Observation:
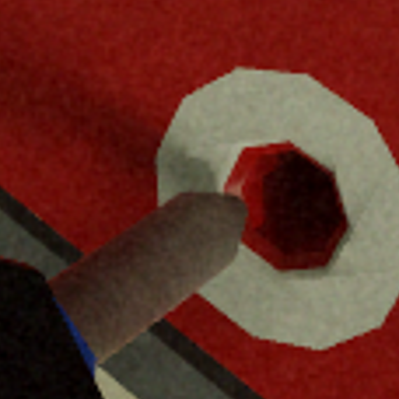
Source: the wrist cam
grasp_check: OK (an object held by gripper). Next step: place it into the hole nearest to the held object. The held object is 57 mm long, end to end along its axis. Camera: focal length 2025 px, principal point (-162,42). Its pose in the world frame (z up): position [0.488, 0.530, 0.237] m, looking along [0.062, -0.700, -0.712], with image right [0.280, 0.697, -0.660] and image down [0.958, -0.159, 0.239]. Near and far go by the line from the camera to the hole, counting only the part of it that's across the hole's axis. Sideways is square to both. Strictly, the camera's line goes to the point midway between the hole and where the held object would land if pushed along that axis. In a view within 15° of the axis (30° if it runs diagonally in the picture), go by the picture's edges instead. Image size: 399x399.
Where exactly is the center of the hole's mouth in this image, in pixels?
(279,209)

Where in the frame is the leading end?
(235,207)

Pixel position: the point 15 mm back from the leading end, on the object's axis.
(123,286)

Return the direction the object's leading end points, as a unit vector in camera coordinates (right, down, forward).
[0.62, -0.28, 0.73]

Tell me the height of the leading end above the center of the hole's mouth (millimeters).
1.6

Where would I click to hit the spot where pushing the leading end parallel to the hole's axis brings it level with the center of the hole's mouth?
(247,200)

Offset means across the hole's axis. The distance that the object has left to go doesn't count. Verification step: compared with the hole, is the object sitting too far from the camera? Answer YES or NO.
YES

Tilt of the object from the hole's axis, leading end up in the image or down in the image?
Up

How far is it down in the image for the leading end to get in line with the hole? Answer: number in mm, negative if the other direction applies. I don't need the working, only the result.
1.7

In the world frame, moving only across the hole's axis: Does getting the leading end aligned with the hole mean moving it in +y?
Yes

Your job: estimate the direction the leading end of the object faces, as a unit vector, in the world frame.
[-0.05, -0.03, -1.00]

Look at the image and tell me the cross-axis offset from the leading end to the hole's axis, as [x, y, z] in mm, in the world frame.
[0.9, 2.4, 0.0]

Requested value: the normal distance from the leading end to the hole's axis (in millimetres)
2.6
